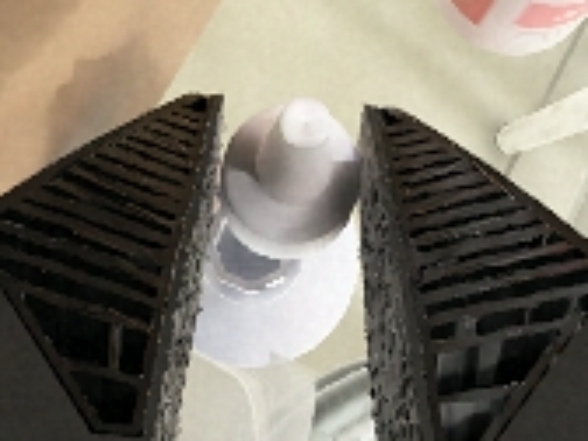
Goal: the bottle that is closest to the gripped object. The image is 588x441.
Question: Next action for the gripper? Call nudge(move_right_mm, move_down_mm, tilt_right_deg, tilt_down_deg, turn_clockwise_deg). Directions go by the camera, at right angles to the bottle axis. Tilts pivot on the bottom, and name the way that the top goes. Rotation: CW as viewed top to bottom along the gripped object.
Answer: nudge(-5.3, 5.5, -2, 5, 0)
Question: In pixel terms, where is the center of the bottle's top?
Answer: (251, 243)
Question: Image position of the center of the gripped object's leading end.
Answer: (286, 190)
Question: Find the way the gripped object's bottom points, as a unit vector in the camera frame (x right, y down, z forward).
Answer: [-0.06, 0.40, 0.92]
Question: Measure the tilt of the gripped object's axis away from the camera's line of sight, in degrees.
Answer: 11 degrees
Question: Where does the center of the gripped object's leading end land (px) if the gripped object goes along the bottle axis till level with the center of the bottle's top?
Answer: (284, 207)
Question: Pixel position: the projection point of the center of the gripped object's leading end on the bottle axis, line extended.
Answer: (249, 230)
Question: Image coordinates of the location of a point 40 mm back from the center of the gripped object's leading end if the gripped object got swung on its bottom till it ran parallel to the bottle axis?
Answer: (291, 154)
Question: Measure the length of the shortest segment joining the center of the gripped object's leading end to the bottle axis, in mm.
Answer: 7.6 mm
